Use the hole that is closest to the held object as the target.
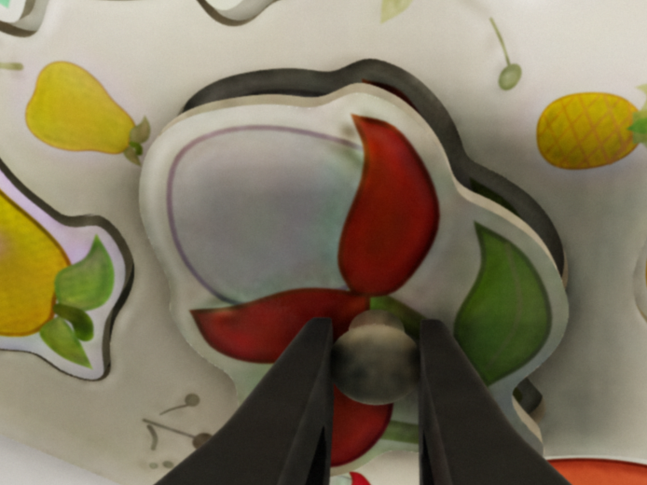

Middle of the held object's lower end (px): (369,297)
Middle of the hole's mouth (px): (377,269)
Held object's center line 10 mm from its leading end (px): (367,339)
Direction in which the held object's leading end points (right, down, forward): [0.00, -0.41, 0.91]
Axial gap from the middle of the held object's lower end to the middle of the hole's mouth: 9 mm
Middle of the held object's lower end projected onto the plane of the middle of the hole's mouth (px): (372,267)
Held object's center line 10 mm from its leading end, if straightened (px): (366,338)
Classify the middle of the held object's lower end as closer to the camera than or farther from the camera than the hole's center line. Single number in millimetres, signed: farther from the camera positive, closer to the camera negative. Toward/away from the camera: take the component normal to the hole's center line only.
0
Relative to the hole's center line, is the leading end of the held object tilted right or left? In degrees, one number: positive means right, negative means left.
-1
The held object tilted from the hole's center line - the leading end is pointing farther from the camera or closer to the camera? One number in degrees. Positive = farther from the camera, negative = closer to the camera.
-1
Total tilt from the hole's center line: 2°
